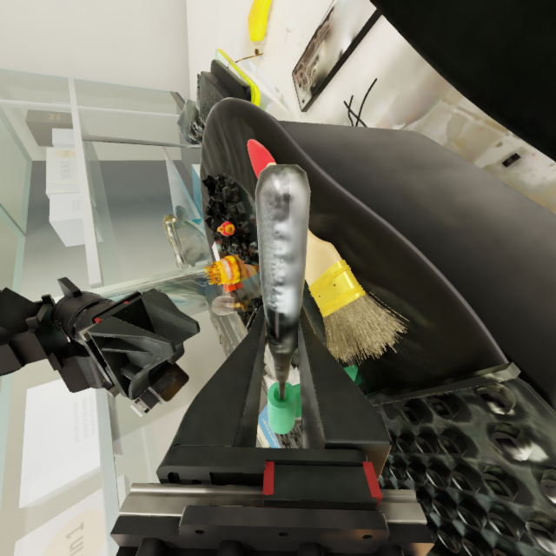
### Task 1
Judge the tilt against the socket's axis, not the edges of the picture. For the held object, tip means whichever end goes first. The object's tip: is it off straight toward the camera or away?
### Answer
Toward, by 3°.

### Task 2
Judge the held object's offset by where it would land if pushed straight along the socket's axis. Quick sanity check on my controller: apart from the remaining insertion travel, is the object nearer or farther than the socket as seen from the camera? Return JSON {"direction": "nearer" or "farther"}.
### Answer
{"direction": "nearer"}
